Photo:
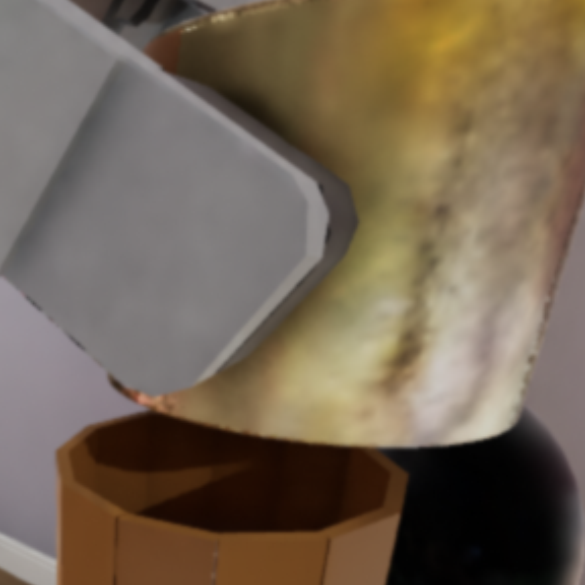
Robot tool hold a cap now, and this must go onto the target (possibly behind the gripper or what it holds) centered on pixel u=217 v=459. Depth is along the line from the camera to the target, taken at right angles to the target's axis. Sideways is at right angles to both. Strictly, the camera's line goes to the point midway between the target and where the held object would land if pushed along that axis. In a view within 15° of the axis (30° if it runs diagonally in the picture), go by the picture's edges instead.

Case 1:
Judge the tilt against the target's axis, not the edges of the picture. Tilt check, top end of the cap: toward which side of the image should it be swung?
Left

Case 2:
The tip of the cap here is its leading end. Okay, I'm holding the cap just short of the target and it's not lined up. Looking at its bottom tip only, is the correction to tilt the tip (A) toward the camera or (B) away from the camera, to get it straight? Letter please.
B

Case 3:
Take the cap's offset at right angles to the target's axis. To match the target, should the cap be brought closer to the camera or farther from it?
Closer

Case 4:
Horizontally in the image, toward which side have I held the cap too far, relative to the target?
The right.

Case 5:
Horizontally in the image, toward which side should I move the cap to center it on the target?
The left.

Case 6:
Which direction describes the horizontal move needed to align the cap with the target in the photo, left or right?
Left
